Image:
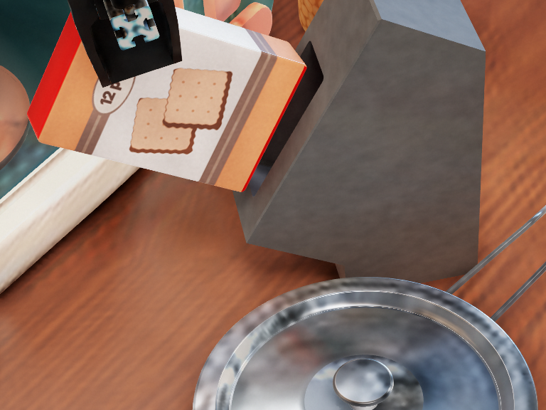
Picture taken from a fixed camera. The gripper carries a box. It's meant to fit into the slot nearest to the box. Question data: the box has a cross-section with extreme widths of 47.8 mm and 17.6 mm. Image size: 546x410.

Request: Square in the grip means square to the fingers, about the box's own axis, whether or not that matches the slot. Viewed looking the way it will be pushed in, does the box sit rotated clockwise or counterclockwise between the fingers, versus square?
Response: counterclockwise
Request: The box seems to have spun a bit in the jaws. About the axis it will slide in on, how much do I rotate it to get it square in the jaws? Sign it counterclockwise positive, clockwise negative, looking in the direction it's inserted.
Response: -9°
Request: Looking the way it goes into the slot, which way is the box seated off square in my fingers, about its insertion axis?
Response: Counterclockwise
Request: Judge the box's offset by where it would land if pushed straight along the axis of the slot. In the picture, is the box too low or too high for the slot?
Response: It's too low in the picture.
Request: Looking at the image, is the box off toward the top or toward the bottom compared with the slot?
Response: It's off toward the bottom of the image.
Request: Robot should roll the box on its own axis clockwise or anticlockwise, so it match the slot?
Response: clockwise
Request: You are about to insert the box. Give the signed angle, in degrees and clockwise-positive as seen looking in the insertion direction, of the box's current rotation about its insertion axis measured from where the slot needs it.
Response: -11°
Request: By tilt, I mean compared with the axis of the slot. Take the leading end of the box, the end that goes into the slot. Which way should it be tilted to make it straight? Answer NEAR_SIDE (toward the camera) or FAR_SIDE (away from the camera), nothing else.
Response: NEAR_SIDE
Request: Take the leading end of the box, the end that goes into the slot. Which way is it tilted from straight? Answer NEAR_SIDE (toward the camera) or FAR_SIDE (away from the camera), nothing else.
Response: FAR_SIDE
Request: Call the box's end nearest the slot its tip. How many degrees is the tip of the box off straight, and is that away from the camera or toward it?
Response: 5°, away from the camera
